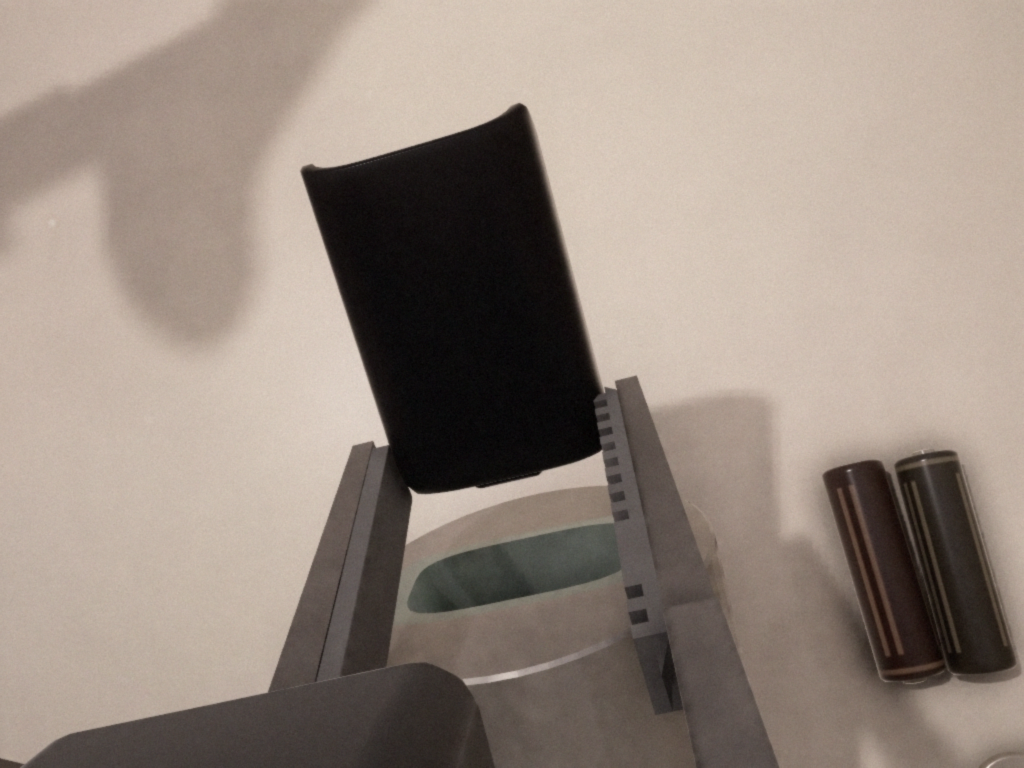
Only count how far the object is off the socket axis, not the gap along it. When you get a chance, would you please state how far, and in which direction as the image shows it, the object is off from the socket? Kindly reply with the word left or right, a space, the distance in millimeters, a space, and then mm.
right 3 mm
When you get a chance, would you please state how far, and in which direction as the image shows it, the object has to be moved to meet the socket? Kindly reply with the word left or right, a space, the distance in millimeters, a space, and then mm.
left 3 mm
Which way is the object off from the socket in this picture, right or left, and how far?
Right, 3 mm
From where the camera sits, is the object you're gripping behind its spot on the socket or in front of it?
Behind
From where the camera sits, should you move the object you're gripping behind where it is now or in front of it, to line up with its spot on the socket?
In front
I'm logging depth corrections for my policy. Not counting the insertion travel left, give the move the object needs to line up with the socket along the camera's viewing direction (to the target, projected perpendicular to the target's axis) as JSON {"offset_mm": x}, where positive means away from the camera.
{"offset_mm": -3}
